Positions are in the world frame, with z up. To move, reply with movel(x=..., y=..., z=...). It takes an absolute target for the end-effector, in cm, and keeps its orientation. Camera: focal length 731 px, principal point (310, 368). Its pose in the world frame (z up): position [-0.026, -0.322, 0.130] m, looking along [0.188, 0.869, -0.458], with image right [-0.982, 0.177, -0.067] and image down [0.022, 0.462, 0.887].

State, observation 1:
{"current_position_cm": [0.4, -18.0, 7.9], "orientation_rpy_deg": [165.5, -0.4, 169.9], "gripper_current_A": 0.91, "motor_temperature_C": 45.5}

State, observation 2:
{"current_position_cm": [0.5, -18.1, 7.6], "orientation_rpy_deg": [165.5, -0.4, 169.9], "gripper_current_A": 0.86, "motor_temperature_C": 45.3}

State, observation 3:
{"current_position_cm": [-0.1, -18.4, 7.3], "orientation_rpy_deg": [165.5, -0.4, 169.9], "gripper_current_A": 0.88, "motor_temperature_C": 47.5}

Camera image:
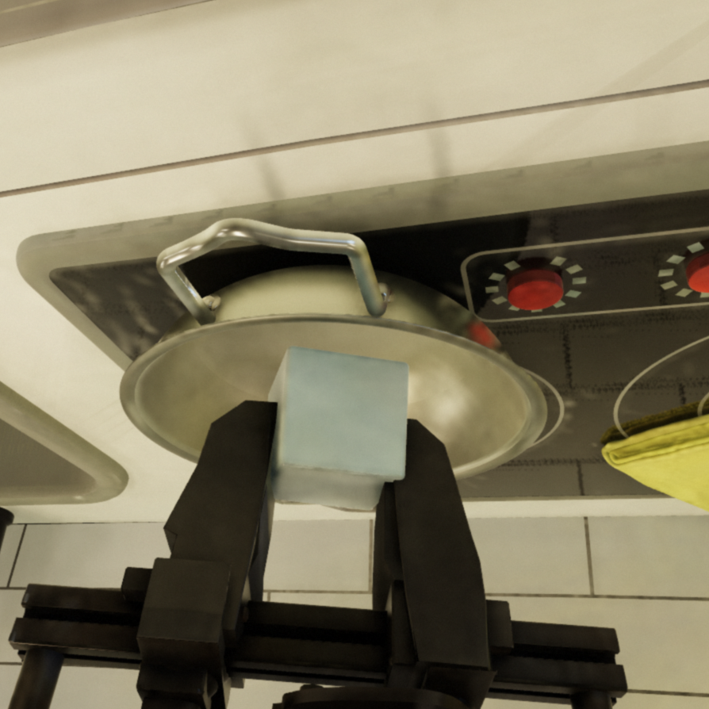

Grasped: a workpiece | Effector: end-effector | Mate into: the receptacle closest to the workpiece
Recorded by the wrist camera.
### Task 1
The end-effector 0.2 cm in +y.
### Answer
movel(x=-0.1, y=-18.2, z=7.3)
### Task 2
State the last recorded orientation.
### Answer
[165.5, -0.4, 169.9]
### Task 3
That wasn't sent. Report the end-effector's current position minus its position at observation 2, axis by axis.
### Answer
[-0.6, -0.3, -0.3]
